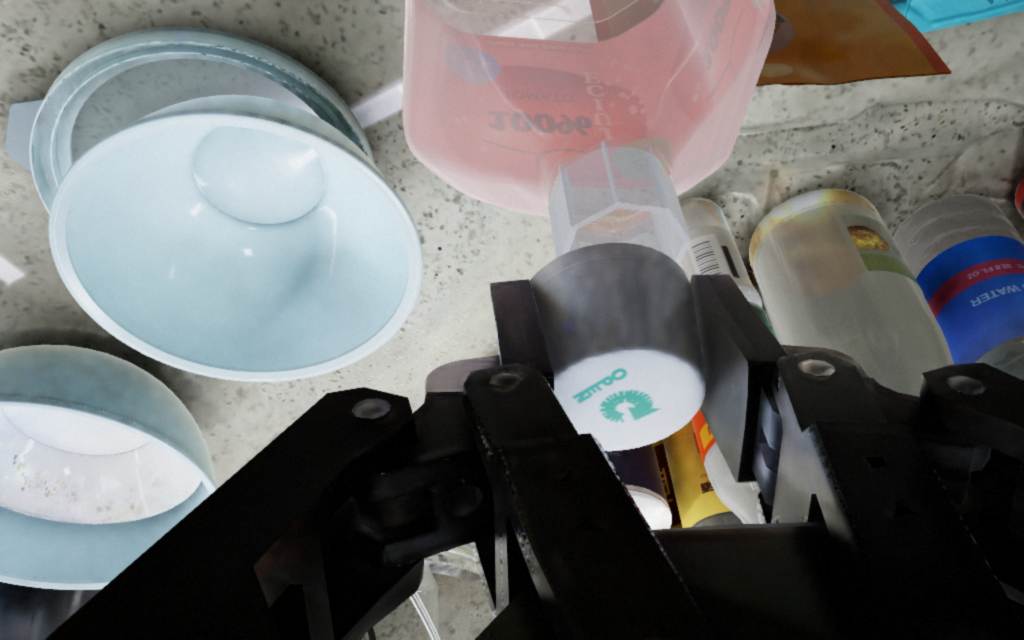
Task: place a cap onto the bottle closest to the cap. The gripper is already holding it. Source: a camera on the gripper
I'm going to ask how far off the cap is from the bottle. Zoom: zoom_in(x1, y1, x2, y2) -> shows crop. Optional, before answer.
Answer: zoom_in(360, 120, 720, 480)
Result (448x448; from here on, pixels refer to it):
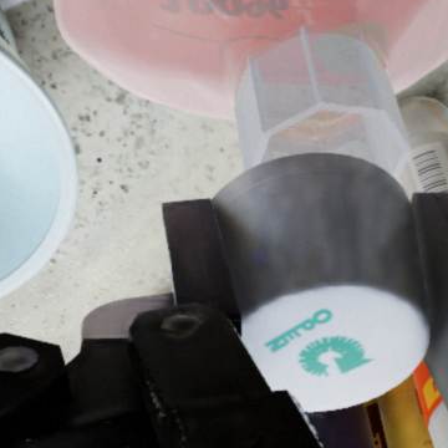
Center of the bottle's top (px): (328, 165)
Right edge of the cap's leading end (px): (411, 208)
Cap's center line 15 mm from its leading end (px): (317, 306)
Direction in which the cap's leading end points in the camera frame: [-0.06, -0.73, 0.68]
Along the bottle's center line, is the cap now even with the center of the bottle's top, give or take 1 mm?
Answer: No
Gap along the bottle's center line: 17 mm
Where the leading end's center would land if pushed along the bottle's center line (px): (288, 155)
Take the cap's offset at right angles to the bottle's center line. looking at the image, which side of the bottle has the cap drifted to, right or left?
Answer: left
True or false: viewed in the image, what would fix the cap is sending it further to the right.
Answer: True
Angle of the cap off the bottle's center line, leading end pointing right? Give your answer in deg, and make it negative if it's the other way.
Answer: +1
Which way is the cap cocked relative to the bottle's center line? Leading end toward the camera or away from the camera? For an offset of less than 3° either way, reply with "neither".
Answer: neither
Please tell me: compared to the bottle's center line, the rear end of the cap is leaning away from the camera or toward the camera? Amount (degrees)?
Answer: 0°
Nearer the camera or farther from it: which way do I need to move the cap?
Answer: Farther from it.
